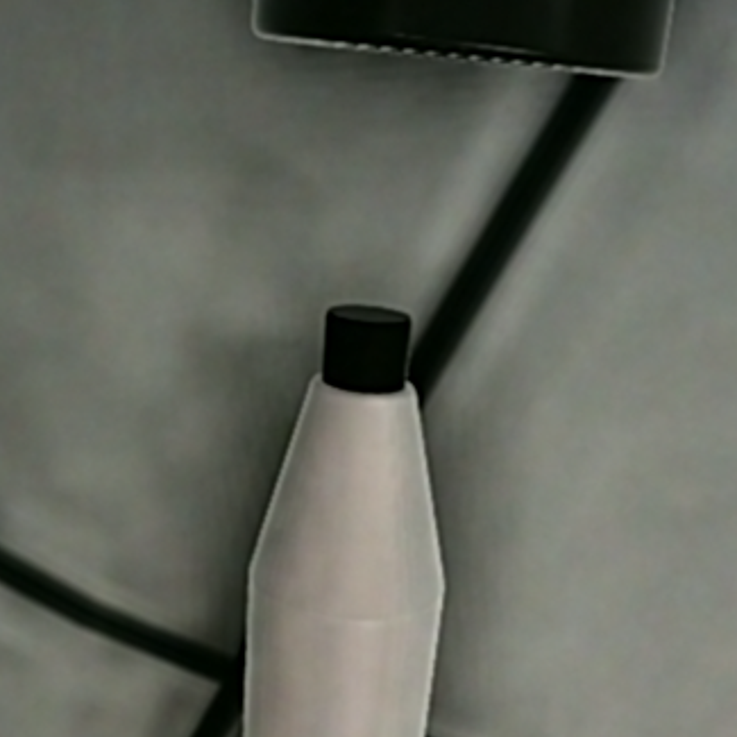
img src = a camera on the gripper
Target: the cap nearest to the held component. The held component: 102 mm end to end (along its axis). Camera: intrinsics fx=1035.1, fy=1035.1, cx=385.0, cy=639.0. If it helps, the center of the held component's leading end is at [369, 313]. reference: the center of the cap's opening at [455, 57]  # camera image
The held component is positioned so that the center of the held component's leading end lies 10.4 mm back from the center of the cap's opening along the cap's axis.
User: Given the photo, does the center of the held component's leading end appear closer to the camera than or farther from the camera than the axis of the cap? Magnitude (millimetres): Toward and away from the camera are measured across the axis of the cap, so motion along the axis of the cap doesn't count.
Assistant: Hard to tell from this view: probably between 3.0 mm closer and 10.0 mm farther. I'd look again from closer, or from another side.

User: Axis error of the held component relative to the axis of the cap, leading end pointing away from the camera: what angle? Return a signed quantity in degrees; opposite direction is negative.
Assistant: 1
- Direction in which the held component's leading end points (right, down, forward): [0.09, -0.88, -0.47]
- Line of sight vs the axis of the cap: 89 degrees
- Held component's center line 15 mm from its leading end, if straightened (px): [345, 605]
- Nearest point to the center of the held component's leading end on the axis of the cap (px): [426, 327]
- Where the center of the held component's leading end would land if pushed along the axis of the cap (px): [390, 51]
